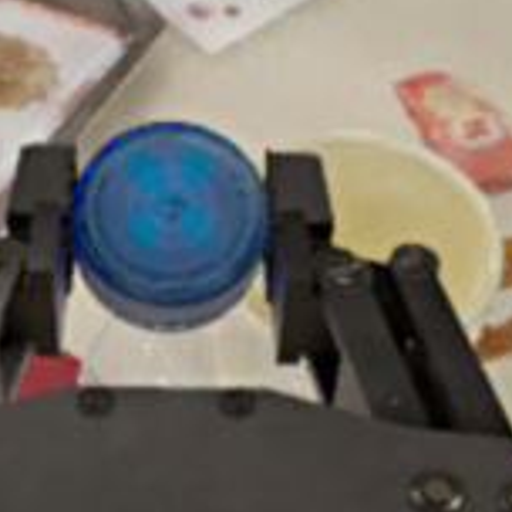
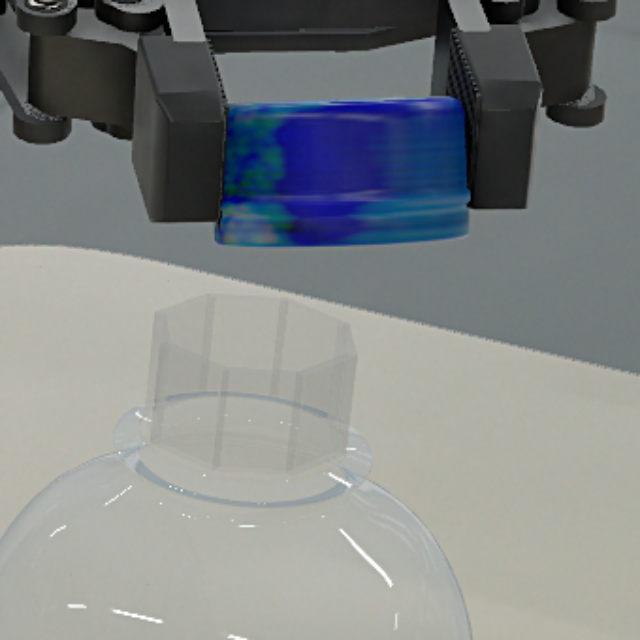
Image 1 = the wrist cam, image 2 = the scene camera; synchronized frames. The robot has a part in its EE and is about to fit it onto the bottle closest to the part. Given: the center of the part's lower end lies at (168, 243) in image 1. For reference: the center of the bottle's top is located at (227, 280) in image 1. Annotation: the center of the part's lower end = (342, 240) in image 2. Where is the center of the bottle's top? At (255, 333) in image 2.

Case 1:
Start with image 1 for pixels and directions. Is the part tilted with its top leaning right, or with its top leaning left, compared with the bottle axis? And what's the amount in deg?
4 degrees right
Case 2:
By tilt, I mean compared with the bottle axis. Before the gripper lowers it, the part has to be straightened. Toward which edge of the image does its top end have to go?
Left
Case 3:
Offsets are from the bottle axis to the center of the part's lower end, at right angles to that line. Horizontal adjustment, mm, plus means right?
10 mm
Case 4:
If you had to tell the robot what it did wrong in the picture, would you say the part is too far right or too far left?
I'd say it's too far left.
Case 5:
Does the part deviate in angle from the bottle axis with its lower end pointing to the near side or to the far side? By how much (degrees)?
20 degrees to the far side
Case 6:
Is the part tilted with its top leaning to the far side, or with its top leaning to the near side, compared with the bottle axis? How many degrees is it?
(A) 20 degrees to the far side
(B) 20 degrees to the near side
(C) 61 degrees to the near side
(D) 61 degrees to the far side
B
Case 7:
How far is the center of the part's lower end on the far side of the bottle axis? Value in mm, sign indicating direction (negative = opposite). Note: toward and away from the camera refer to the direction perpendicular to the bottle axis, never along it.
-1
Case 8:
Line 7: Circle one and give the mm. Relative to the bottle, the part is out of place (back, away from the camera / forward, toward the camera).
Forward, toward the camera, 1 mm
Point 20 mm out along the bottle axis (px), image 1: (225, 206)
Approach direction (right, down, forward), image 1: [0.04, 0.77, 0.64]
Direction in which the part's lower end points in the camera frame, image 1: [-0.04, 0.51, 0.86]
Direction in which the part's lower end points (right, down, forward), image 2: [0.03, 1.00, 0.07]
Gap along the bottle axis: 12 mm
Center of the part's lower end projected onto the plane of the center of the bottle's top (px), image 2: (331, 332)
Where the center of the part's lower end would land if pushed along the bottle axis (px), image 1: (171, 287)
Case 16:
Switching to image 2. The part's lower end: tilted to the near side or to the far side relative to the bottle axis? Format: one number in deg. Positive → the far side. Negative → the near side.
-19
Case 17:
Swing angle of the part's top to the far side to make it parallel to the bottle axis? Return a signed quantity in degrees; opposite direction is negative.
-19
